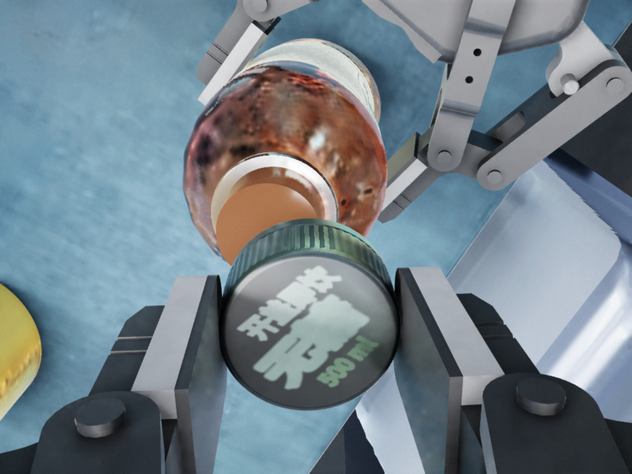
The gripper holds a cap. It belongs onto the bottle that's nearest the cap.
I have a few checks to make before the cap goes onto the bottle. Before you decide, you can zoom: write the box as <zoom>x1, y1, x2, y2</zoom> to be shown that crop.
<zoom>160, 150, 460, 450</zoom>
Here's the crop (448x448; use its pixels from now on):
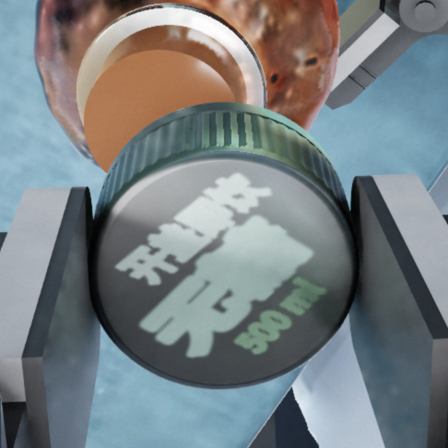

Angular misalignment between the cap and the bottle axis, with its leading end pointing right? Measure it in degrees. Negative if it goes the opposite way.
-4

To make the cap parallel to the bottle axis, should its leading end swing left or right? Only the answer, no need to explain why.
right

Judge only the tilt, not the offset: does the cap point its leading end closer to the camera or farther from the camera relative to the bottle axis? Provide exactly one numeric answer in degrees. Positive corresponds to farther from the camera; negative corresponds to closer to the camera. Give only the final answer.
1

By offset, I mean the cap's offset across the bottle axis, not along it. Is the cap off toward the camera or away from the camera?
toward the camera

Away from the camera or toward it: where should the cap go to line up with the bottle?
Away from it

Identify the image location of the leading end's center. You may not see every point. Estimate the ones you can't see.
(221, 218)

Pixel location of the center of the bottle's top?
(162, 125)

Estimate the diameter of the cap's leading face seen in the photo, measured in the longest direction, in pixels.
247 px

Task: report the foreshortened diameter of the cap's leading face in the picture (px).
223 px

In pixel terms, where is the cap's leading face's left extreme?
(98, 204)

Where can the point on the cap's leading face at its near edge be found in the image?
(239, 101)

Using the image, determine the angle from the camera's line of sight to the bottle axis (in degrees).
21°

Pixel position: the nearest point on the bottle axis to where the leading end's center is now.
(139, 226)

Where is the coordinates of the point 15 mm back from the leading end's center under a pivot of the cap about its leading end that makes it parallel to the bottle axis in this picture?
(218, 277)

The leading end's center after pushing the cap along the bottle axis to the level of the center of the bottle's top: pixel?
(227, 118)
